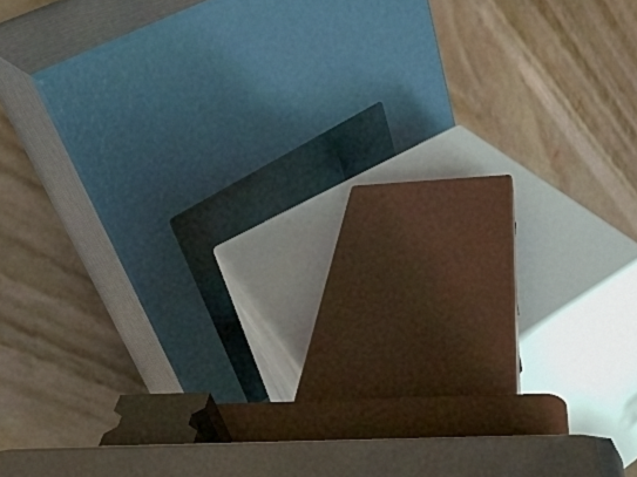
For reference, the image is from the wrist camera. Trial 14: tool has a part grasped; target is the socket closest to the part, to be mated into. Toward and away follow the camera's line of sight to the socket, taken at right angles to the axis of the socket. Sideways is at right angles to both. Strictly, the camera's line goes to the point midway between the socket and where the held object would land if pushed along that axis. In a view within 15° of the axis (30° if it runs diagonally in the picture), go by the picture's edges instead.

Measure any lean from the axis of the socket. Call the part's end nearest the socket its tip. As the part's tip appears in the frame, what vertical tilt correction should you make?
Tip tilted down
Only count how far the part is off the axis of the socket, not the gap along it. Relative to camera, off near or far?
Near
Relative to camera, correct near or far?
Far
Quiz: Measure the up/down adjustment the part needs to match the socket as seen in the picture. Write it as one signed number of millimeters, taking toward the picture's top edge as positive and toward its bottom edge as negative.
-1.2 mm
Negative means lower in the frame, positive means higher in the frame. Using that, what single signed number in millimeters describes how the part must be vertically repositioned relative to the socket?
-1.2 mm
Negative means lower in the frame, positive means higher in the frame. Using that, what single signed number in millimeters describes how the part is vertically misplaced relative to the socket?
+1.2 mm
